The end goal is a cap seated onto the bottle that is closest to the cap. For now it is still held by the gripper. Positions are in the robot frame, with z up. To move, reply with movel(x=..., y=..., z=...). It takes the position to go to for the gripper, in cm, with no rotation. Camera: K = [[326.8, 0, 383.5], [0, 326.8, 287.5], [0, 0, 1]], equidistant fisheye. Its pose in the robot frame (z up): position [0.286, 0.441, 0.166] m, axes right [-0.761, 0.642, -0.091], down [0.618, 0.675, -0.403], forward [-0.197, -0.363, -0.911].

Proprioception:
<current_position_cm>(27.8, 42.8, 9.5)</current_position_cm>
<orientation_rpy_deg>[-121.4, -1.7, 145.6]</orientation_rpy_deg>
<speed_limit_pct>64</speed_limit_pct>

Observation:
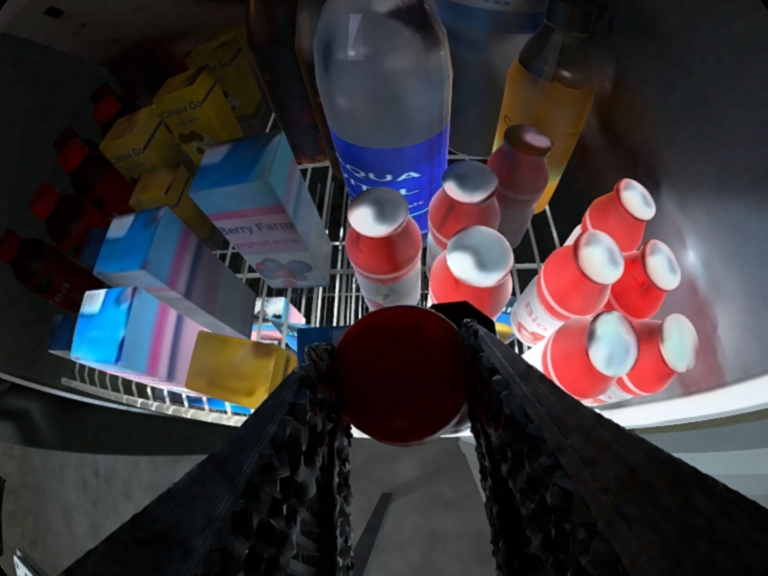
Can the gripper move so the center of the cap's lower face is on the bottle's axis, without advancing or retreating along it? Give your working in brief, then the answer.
Now at (27.8, 42.8, 9.5)
Move by (-1.7, 0.0, 0.0)
x: 27.8 - 1.7 = 26.1
y: 42.8 + 0.0 = 42.8
z: 9.5 + 0.0 = 9.5
=> movel(x=26.1, y=42.8, z=9.5)

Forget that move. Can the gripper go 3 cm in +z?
movel(x=27.8, y=42.8, z=12.5)
